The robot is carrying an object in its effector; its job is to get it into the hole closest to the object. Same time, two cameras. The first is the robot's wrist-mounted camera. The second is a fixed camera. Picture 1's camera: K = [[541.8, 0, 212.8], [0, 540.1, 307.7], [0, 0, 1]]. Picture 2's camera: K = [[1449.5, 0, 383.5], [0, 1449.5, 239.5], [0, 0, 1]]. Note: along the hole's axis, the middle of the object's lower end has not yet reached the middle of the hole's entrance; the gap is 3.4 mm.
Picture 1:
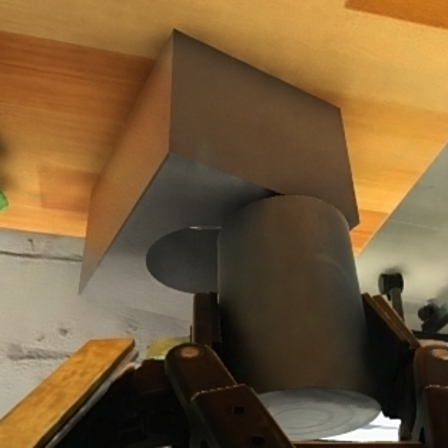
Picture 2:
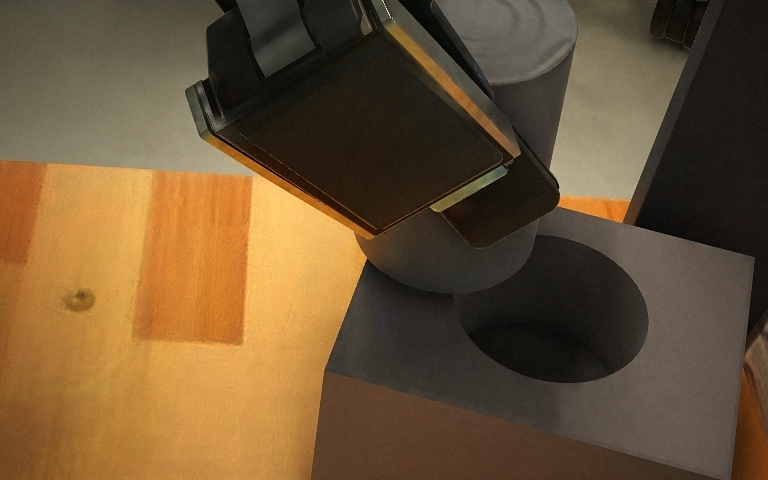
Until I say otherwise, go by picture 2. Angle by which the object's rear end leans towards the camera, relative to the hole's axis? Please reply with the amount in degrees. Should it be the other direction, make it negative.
1
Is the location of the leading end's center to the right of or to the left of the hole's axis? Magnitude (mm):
Left, 28.4 mm
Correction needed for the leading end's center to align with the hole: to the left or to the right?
Right
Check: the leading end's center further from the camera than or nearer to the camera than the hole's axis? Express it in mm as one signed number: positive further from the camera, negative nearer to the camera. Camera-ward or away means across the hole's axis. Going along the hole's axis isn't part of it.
13.4
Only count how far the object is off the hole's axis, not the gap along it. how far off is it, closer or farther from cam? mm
farther, 13.4 mm
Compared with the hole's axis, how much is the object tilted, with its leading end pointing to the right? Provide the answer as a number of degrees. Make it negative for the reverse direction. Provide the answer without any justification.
2
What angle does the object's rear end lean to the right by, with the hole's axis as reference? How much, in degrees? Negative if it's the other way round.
-2
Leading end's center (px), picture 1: (282, 239)
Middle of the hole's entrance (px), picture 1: (207, 263)
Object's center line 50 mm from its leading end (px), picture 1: (296, 379)
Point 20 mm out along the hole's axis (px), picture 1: (208, 312)
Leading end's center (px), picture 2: (443, 226)
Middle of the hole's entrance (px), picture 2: (551, 305)
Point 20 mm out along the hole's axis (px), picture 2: (568, 244)
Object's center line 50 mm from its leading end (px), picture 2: (467, 59)
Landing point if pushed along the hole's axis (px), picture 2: (441, 236)
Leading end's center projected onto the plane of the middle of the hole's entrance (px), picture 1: (281, 231)
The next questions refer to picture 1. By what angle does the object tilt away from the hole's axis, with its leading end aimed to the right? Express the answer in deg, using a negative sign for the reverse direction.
0
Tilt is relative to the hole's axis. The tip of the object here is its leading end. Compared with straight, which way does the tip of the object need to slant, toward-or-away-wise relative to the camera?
Toward the camera
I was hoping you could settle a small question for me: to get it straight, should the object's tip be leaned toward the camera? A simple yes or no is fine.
Yes
